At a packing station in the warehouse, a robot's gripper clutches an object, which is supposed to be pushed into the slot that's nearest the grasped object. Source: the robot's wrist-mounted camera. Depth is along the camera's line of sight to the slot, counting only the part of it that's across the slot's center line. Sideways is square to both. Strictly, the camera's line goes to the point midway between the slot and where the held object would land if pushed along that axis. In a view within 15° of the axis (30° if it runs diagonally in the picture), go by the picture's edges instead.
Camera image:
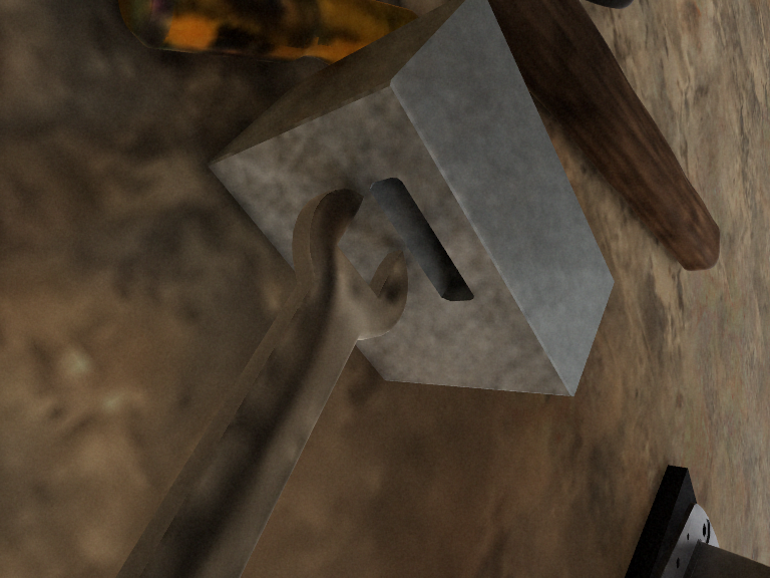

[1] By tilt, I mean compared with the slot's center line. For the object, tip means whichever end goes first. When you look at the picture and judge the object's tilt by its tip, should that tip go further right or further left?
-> The tip should go further right.
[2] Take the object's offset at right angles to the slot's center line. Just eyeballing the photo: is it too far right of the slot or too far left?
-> It's too far left.
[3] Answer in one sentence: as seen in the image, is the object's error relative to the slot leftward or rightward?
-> Its error is leftward.
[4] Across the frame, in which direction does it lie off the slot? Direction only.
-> left
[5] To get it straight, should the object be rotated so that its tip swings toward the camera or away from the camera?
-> Toward the camera
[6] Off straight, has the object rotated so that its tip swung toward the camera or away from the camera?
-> Away from the camera
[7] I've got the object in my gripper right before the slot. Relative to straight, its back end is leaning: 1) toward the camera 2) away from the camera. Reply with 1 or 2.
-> 1
